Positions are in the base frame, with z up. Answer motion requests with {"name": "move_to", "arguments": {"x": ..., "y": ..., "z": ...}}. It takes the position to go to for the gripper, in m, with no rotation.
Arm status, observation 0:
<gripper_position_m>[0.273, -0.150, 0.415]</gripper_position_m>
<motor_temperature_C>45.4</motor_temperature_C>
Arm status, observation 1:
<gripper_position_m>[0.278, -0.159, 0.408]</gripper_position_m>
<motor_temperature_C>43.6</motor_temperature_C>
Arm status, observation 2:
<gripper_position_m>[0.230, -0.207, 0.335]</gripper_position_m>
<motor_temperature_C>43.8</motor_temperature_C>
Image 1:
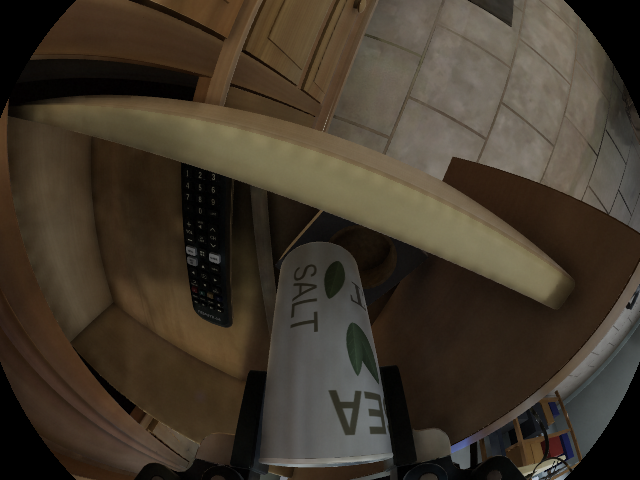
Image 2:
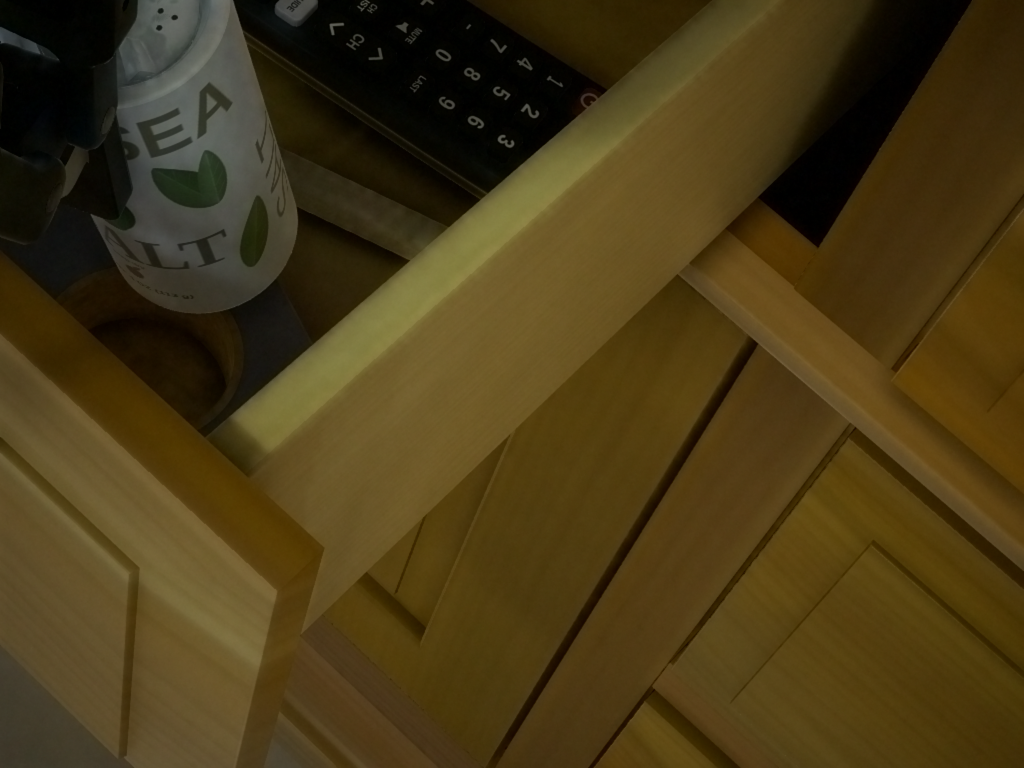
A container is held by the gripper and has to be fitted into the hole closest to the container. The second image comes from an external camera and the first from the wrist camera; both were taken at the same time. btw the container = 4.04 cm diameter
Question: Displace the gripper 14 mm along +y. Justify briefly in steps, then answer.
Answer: Now at [0.230, -0.207, 0.335]
Move by [0.000, 0.014, 0.000]
x: 0.230 + 0.000 = 0.230
y: -0.207 + 0.014 = -0.193
z: 0.335 + 0.000 = 0.335
So: {"name": "move_to", "arguments": {"x": 0.230, "y": -0.193, "z": 0.335}}
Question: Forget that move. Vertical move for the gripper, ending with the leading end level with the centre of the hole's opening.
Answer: {"name": "move_to", "arguments": {"x": 0.230, "y": -0.207, "z": 0.311}}
